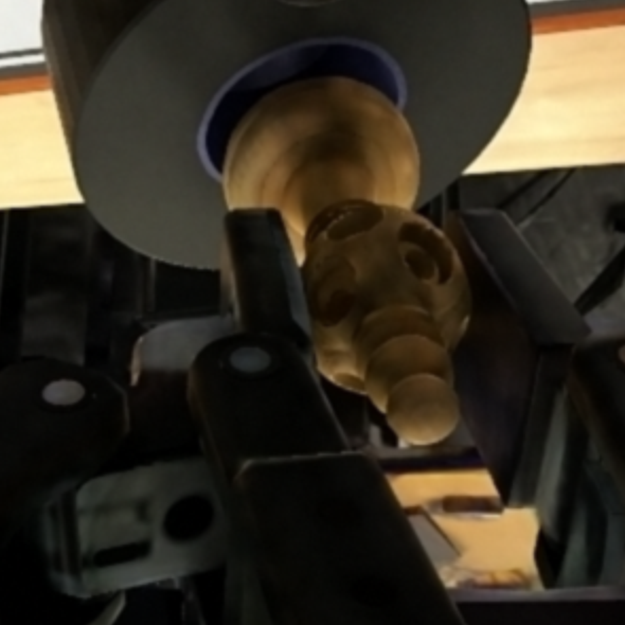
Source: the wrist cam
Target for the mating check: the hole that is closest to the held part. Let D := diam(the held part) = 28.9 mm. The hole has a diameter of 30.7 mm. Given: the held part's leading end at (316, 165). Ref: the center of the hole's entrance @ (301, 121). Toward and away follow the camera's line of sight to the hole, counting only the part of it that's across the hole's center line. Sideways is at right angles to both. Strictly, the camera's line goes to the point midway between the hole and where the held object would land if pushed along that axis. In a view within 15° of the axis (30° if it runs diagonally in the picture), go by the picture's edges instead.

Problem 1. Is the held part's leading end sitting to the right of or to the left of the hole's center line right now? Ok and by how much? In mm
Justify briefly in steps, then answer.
Leading end at (316, 165), hole at (301, 121)
Gap along the axis ≈ 8.9 mm
Pushed straight in, it lands at (299, 124)
Its miss has a component of 3.2 px left
Scale that way ≈ 6.56 px/mm
Offset = 3.2 / 6.56 = 0.5 mm
So: Left, 0.5 mm
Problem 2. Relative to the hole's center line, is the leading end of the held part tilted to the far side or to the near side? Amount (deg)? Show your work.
If it were straight, the held part would be seen about 51° from end-on
It's seen about 25° from end-on
Its rear end leans 51 - 25 = 26° to the near side, so its leading end points to the far side
So: Far side, 26 degrees
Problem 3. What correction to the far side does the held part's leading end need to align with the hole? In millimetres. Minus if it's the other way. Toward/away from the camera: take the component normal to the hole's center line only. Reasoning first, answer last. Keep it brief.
Leading end at (316, 165), hole at (301, 121)
Gap along the axis ≈ 8.9 mm
Pushed straight in, it lands at (299, 124)
Its miss has a component of 1.9 px to the far side
Scale that way ≈ 4.23 px/mm
Offset = 1.9 / 4.23 = 0.4 mm
So: -0.4
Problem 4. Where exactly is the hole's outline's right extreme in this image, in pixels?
(396, 80)
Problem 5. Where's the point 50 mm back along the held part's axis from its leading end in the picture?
(386, 331)
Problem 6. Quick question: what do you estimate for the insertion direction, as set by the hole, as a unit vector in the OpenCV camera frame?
[-0.18, -0.80, 0.57]
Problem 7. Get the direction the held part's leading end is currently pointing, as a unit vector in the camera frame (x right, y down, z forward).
[0.00, -0.52, 0.86]
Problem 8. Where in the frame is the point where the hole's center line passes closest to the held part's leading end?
(318, 162)
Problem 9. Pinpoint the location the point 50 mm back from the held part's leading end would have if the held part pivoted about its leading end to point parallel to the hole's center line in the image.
(429, 442)
